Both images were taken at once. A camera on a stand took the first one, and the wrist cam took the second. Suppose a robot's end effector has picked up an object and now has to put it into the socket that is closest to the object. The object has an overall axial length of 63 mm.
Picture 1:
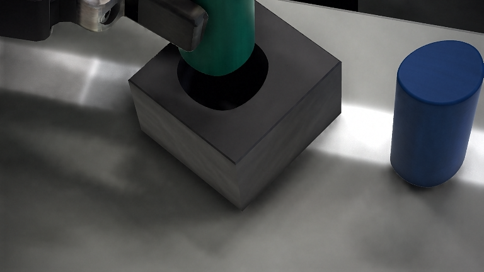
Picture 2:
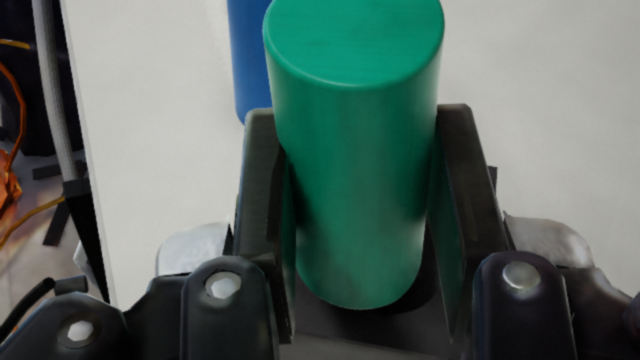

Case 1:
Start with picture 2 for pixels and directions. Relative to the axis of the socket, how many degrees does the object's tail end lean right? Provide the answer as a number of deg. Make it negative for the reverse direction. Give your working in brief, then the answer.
Leading end at (359, 253)
50 mm back along its center line: (355, 82)
If it were straight, that would be at (380, 84)
The difference has a component of 24.8 px left
At about 6.19 px/mm, that's 24.8 / 6.19 = 4.0 mm
Its tail end leans asin(4.0 / 50) = 5° that way, so its leading end points right
Answer: -5

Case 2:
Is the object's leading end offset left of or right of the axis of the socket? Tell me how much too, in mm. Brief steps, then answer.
Leading end at (359, 253), socket at (378, 248)
Gap along the axis ≈ 6.0 mm
Pushed straight in, it lands at (357, 268)
Its miss has a component of 18.3 px left
Scale that way ≈ 4.54 px/mm
Offset = 18.3 / 4.54 = 4.0 mm
Answer: left, 4.0 mm

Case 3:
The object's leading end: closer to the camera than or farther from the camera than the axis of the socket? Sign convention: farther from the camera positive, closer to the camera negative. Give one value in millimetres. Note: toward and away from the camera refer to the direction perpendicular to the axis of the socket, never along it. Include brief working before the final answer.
Picture 2: leading end at (359, 253), socket at (378, 248)
Picture 1: leading end at (216, 45), socket at (222, 70)
Let g be the gap along the axis, d the offset away from picture 2's camera, and s the offset to the right in picture 2
s ≈ -4.0 mm
In picture 2 it looks -1.8 mm out along the axis: 0.56 g + 0.83 d + 0.02 s = -1.8
In picture 1 it looks 9.3 mm out along the axis: 0.55 g - 0.63 d - 0.55 s = 9.3
Solving: g = 5.9 mm, d = -6.1 mm
Answer: -6.1
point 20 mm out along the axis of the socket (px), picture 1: (218, 39)
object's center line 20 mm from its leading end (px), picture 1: (214, 10)
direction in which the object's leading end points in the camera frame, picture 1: [0.02, 0.55, 0.83]
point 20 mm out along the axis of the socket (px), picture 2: (387, 193)
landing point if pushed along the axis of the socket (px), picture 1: (217, 54)

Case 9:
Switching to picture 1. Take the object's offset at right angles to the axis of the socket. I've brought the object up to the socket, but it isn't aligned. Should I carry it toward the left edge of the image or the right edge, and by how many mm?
The right edge, 1.0 mm

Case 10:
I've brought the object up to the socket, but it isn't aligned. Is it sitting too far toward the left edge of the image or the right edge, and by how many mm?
The left edge, 1.0 mm
